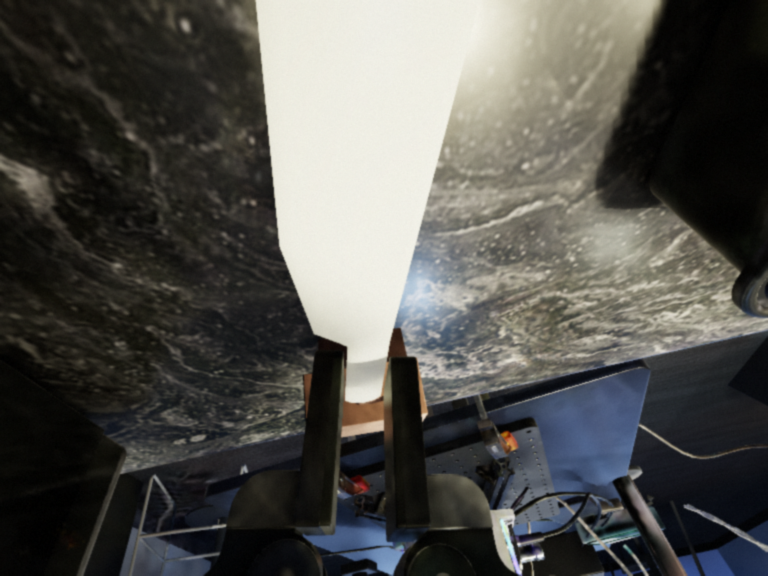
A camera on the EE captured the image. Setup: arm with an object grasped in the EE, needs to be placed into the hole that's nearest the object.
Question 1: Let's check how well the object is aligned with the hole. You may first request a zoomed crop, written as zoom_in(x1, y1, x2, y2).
zoom_in(320, 370, 420, 470)
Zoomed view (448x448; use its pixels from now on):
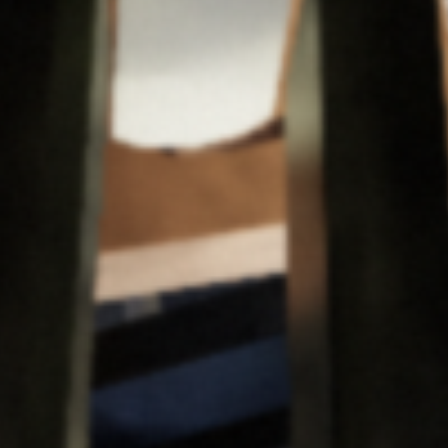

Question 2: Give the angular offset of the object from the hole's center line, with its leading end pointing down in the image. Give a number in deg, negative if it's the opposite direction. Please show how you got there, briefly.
Leading end at (194, 137)
30 mm back along its center line: (192, 60)
If it were straight, that would be at (166, 62)
The difference has a component of 1.3 px up in the image
At about 15.0 px/mm, that's 1.3 / 15.0 = 0.1 mm
Its rear end leans asin(0.1 / 30) = 0° that way
Answer: 0

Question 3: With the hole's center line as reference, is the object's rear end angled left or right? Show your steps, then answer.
Leading end at (194, 137)
30 mm back along its center line: (192, 60)
If it were straight, that would be at (166, 62)
The difference has a component of 26.0 px right
At about 14.83 px/mm, that's 26.0 / 14.83 = 1.8 mm
Its rear end leans asin(1.8 / 30) = 3° that way, so its leading end points left
Answer: Right

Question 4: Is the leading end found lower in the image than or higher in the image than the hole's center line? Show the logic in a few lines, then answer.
Leading end at (194, 137), hole at (226, 137)
Gap along the axis ≈ 25.6 mm
Pushed straight in, it lands at (210, 182)
Its miss has a component of 44.3 px down in the image
Scale that way ≈ 10.63 px/mm
Offset = 44.3 / 10.63 = 4.2 mm
Answer: Lower

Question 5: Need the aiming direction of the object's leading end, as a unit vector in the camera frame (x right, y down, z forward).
[-0.04, 0.44, 0.90]
